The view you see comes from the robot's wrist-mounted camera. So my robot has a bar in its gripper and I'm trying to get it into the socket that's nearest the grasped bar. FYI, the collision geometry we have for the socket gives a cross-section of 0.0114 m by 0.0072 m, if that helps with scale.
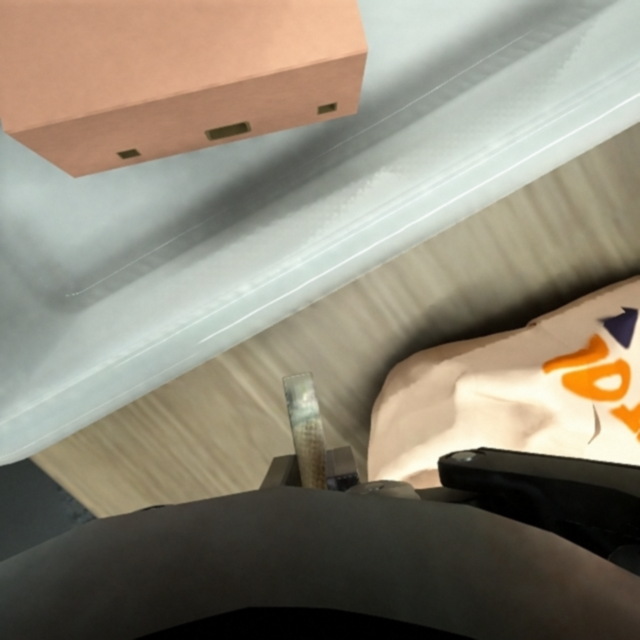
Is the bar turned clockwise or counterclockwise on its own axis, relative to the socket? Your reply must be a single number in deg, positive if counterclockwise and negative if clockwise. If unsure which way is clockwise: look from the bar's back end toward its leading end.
-0.9
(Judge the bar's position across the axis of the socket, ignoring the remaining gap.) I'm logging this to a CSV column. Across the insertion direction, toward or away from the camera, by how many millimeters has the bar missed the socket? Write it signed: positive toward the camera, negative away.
-1.8
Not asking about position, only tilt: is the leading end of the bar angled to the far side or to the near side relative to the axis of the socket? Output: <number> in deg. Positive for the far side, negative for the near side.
8.3
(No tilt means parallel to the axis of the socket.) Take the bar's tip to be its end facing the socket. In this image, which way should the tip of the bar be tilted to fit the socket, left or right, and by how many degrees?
Left, 2.7 degrees
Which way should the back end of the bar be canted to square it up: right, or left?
It should be canted right.
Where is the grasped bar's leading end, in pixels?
(297, 374)
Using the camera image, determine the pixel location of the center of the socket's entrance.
(228, 131)
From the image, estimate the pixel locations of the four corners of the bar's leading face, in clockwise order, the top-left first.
(281, 377), (311, 371), (312, 372), (282, 378)
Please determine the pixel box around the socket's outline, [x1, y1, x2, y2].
[207, 122, 248, 139]
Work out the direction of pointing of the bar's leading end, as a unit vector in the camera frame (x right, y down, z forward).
[-0.19, -0.97, 0.17]
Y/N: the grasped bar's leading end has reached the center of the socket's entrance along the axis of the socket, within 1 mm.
no
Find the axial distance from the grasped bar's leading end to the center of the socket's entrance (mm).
75.9 mm
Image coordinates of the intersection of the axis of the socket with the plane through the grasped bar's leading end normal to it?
(285, 377)
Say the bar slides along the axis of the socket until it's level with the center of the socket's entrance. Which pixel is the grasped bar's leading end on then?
(240, 131)
